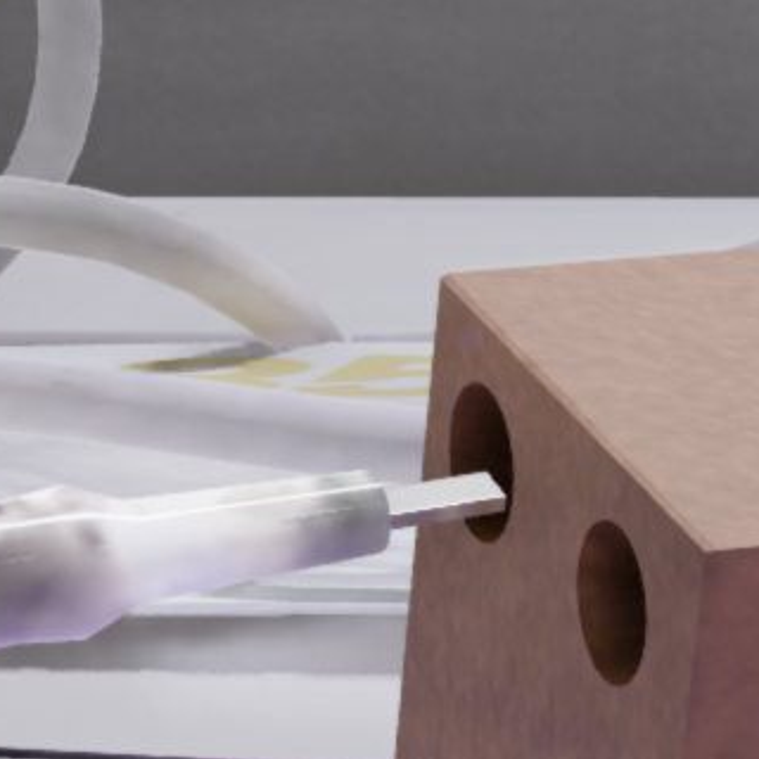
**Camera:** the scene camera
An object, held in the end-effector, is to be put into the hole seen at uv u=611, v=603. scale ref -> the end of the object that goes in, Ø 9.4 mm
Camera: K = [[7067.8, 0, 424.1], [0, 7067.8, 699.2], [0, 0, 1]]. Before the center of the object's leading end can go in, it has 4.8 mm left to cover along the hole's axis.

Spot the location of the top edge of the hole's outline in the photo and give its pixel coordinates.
(603, 518)
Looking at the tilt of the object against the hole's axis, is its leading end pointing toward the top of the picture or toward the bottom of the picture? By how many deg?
4 degrees up
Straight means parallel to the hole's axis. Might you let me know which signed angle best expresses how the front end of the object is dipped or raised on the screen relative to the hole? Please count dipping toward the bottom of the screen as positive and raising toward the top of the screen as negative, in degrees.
-4°
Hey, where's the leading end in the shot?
(495, 491)
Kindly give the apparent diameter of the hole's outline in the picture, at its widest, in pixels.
169
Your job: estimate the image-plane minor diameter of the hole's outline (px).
68
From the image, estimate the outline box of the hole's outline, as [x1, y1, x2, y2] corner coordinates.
[576, 519, 646, 687]
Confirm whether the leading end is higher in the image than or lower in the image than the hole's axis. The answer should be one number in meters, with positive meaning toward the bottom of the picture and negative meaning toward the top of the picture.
-0.0075
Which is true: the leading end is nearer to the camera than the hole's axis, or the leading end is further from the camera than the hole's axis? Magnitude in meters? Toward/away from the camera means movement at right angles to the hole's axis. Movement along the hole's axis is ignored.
0.0050 m further
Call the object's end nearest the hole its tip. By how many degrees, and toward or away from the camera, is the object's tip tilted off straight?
2 degrees, away from the camera.
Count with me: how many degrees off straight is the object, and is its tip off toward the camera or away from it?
2 degrees, away from the camera.
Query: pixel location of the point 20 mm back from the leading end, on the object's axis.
(199, 540)
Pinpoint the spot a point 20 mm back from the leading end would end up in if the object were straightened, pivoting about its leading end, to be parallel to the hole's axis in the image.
(192, 520)
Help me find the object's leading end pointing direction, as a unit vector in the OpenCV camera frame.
[0.90, -0.16, 0.41]
